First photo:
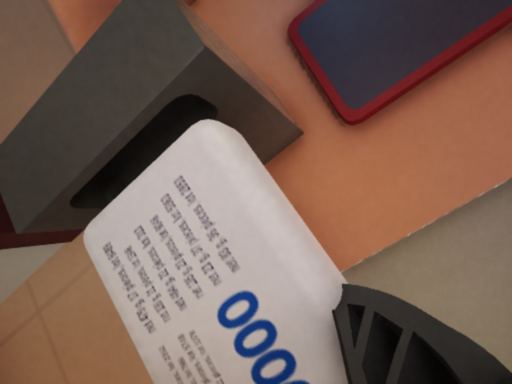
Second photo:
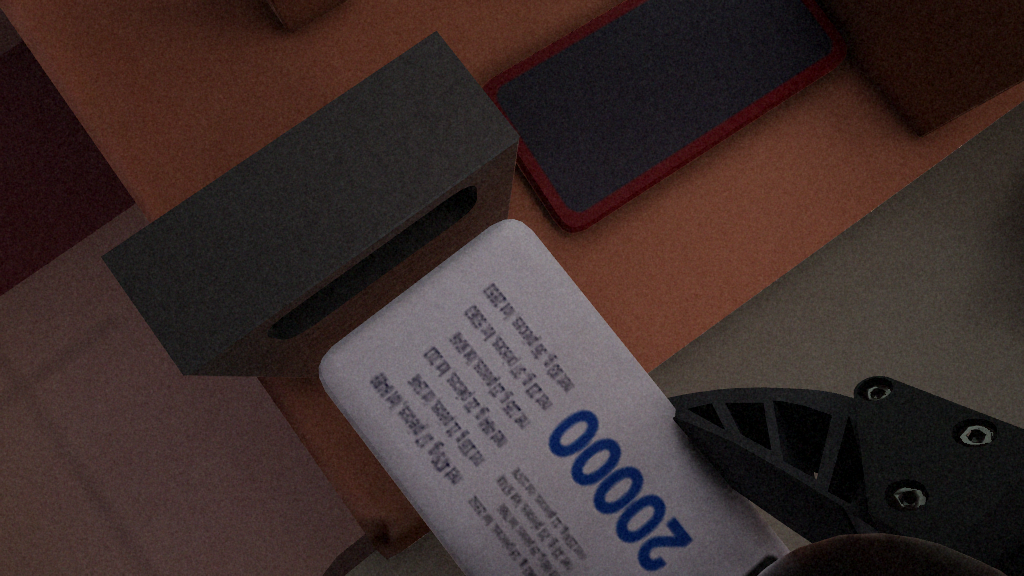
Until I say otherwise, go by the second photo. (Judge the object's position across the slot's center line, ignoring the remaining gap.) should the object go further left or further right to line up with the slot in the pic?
further left
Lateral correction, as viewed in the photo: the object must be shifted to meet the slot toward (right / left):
Left
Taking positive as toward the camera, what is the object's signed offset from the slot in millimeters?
+6.7 mm
